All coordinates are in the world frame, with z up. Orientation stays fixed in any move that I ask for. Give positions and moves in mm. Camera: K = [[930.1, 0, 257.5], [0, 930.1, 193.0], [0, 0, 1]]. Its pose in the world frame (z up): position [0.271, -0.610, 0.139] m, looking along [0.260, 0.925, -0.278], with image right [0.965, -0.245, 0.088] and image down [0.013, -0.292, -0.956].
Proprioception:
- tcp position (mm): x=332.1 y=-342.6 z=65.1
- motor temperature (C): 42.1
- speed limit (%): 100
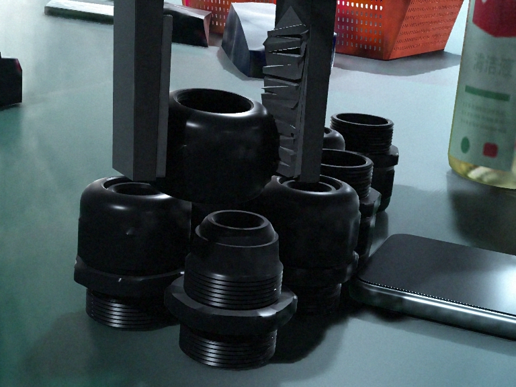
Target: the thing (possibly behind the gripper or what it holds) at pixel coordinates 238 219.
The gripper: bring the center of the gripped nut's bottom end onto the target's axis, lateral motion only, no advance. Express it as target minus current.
x=12.2 y=0.8 z=0.0
